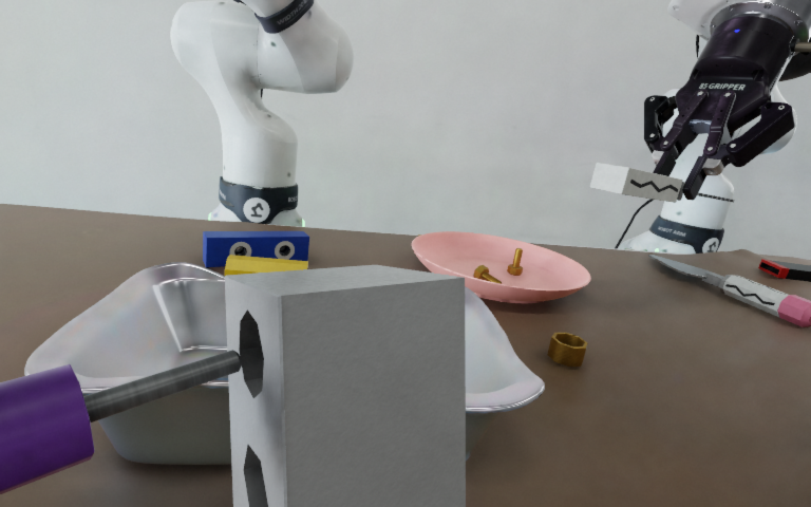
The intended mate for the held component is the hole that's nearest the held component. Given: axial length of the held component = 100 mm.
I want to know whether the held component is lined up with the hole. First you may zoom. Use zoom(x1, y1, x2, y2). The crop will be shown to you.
zoom(10, 117, 400, 507)
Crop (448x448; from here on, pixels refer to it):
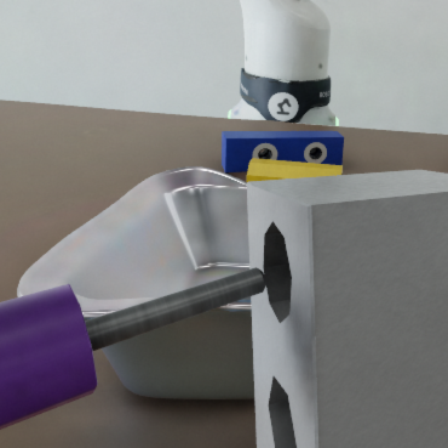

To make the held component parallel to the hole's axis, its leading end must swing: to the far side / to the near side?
Near side

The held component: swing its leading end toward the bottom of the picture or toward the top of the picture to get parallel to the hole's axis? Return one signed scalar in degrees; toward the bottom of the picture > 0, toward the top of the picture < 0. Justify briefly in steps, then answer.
Leading end at (261, 278)
30 mm back along its center line: (117, 326)
If it were straight, that would be at (112, 303)
The difference has a component of 23.1 px toward the bottom of the picture
At about 5.06 px/mm, that's 23.1 / 5.06 = 4.6 mm
Its tail end leans asin(4.6 / 30) = 9° that way, so its leading end points toward the top of the picture
Answer: +9

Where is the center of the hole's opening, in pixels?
(276, 272)

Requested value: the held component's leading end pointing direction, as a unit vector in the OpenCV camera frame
[0.72, -0.17, 0.67]

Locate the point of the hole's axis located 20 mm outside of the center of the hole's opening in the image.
(183, 287)

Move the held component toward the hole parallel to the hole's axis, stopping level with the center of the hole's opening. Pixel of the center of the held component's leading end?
(276, 276)

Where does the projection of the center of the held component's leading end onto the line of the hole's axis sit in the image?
(261, 274)
